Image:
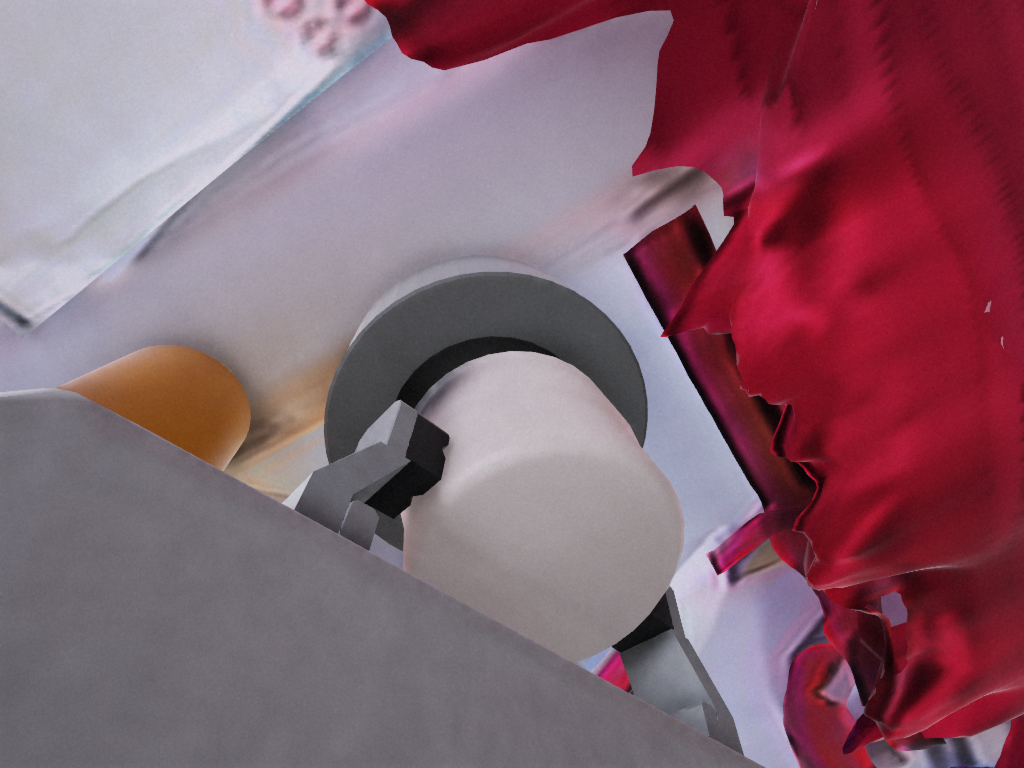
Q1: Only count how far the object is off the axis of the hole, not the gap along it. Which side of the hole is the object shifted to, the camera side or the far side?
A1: The camera side, 1 mm.

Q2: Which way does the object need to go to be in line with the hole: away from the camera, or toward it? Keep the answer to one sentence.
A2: It needs to go away from the camera.

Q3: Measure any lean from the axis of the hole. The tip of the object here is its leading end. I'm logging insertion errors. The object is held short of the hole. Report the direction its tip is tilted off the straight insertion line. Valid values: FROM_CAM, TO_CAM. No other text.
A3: TO_CAM

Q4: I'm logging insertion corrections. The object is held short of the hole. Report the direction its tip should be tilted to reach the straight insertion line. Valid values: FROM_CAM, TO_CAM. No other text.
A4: FROM_CAM

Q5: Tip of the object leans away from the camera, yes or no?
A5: No

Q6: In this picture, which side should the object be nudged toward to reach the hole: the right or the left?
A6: It should be nudged toward the left.
